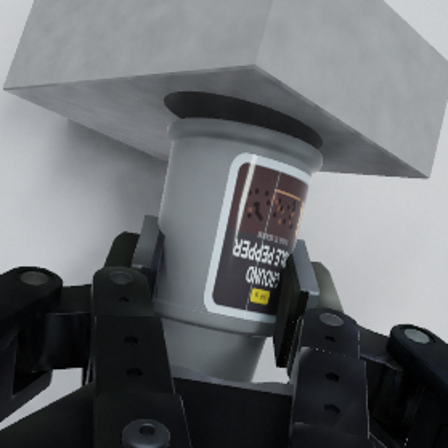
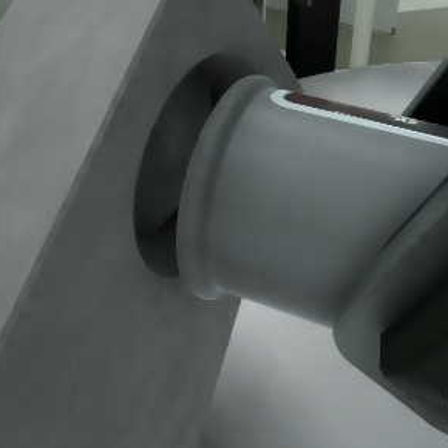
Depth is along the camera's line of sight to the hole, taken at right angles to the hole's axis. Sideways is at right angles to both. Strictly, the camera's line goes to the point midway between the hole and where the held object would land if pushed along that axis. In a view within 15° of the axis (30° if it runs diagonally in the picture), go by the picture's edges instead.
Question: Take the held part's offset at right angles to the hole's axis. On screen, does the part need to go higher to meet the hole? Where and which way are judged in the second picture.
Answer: Yes
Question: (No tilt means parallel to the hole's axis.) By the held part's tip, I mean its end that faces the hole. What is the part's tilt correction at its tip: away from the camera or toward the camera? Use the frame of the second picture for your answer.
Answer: The tip needs 3° away from the camera.
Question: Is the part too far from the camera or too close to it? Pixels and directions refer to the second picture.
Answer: Too far from the camera, by 4.5 mm.
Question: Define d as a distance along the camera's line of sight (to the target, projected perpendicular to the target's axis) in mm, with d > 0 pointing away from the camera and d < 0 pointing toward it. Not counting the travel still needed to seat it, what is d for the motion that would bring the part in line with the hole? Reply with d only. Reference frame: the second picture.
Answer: -4.5
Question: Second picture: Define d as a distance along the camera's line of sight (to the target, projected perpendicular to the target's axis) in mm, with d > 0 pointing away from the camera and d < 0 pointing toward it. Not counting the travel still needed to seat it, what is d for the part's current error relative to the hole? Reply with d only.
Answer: 4.5
